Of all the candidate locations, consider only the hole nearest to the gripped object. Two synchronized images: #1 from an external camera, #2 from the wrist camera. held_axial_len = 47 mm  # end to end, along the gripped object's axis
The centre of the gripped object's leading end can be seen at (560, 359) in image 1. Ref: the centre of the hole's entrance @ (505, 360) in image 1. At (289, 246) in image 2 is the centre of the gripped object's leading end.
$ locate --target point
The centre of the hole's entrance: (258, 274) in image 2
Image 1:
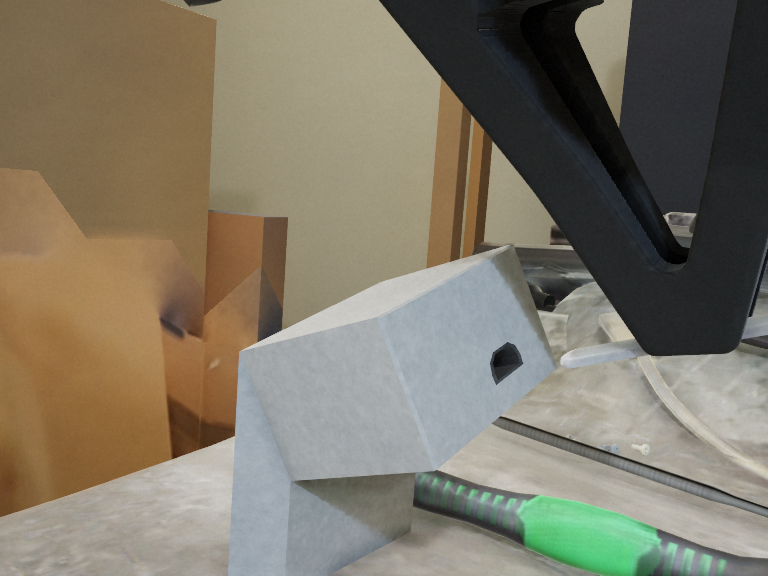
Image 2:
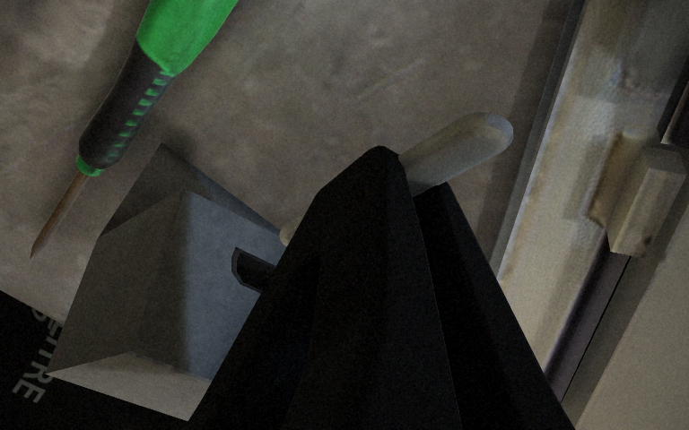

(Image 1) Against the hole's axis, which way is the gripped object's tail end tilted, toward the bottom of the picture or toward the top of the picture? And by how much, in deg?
Up, 0.6°
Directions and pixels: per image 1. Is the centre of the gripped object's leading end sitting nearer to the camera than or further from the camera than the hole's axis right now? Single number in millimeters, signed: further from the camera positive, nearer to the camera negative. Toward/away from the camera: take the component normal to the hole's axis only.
2.1
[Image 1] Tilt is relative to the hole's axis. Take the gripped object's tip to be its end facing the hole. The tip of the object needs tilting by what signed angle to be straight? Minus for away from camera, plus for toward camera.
-6.2°
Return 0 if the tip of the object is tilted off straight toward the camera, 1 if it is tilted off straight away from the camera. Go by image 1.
0
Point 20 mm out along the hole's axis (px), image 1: (599, 344)
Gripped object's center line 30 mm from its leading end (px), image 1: (729, 329)
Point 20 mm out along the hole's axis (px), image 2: (331, 249)
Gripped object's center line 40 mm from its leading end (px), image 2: (459, 149)
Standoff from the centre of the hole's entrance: 10.6 mm
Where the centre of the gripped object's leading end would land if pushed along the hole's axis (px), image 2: (253, 259)
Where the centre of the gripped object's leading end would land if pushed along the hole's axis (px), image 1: (513, 367)
